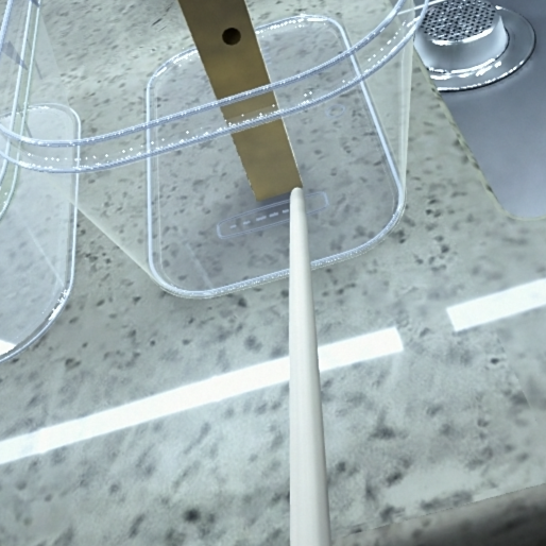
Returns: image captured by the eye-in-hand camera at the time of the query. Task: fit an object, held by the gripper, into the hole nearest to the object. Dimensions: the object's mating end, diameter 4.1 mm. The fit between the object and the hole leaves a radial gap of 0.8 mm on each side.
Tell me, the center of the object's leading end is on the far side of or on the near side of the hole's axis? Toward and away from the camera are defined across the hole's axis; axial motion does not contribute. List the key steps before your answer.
Leading end at (297, 190), hole at (231, 36)
Gap along the axis ≈ 61.9 mm
Pushed straight in, it lands at (260, 61)
Its miss has a component of 31.9 px to the far side
Scale that way ≈ 3.01 px/mm
Offset = 31.9 / 3.01 = 10.6 mm
So: Far side
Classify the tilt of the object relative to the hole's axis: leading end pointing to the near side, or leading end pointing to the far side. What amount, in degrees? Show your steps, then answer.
If it were straight, the object would be seen about 42° from end-on
It's seen about 32° from end-on
Its back end leans 42 - 32 = 10° to the near side, so its leading end points to the far side
So: 10° to the far side
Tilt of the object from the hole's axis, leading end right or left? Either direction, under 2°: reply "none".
Right
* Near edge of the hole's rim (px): (229, 27)
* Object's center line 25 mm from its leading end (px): (299, 251)
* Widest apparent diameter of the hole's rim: 19 px
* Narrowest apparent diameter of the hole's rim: 17 px
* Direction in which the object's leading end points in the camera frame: [-0.03, -0.65, 0.76]
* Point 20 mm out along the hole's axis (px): (240, 72)
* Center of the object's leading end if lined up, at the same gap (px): (263, 165)
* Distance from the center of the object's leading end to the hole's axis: 12.4 mm
